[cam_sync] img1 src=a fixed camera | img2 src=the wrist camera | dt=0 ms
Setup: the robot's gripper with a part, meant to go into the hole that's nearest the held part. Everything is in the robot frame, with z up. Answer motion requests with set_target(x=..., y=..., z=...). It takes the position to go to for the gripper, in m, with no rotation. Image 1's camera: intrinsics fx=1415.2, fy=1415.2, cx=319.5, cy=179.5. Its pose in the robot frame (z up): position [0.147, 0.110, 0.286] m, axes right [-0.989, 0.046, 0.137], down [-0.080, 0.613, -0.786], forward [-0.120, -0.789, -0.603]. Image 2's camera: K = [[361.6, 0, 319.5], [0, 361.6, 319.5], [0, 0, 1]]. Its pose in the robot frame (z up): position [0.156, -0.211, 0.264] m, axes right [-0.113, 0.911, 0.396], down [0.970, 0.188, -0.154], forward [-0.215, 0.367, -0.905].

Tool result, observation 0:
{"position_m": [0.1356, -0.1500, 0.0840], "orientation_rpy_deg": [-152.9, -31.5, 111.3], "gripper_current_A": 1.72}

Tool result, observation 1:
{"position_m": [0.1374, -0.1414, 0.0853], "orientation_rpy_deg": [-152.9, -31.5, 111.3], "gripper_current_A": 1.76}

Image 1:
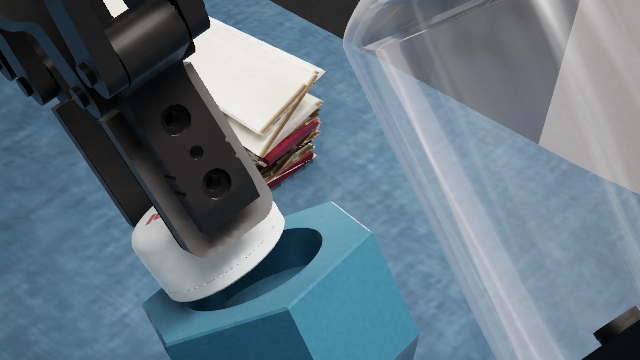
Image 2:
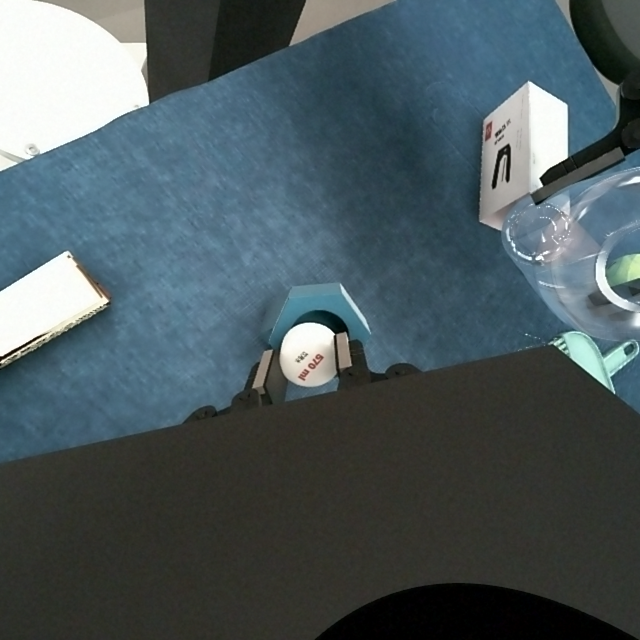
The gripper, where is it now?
[0.1374, -0.1414, 0.0853]
